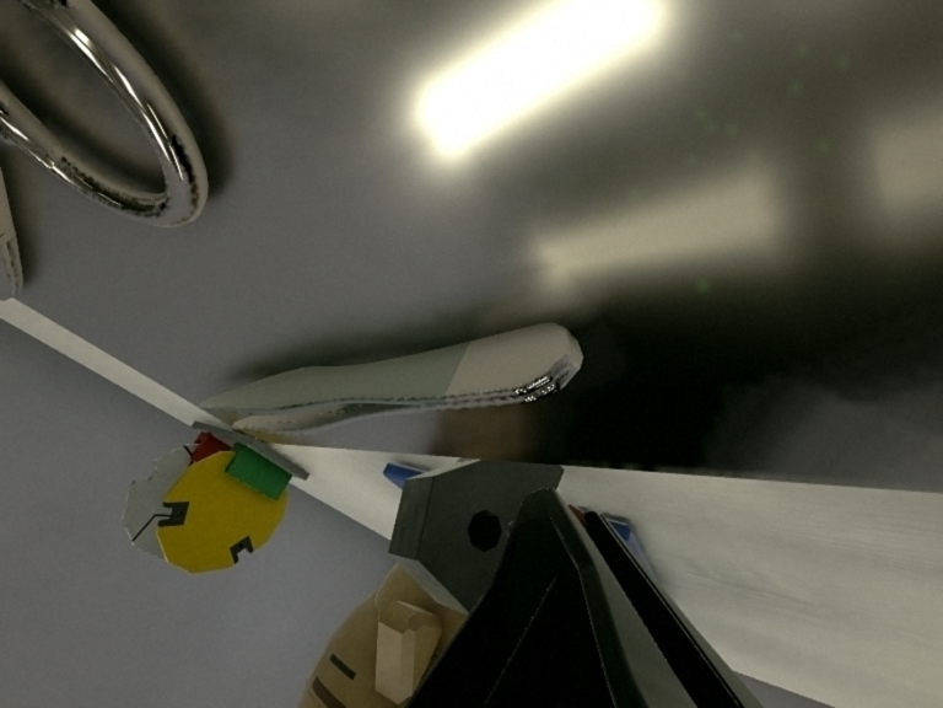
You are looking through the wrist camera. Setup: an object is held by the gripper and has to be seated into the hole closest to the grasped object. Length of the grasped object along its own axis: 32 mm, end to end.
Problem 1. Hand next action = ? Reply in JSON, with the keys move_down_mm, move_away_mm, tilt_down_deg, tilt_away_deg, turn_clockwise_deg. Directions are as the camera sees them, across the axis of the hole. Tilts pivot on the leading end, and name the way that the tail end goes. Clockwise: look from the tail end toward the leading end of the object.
{"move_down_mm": 0.2, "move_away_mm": -3.6, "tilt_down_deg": 4, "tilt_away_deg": 0, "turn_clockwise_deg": 0}
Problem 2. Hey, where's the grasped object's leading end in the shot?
[508, 531]
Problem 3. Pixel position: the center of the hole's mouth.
[485, 530]
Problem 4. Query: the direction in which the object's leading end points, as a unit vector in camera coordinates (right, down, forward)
[-0.49, 0.34, 0.81]
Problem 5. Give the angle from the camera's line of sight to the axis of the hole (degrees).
30 deg
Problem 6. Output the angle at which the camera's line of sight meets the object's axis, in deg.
33 deg
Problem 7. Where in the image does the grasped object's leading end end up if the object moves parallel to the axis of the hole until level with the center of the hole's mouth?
[494, 530]
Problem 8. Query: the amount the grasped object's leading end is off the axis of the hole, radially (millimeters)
3.6 mm
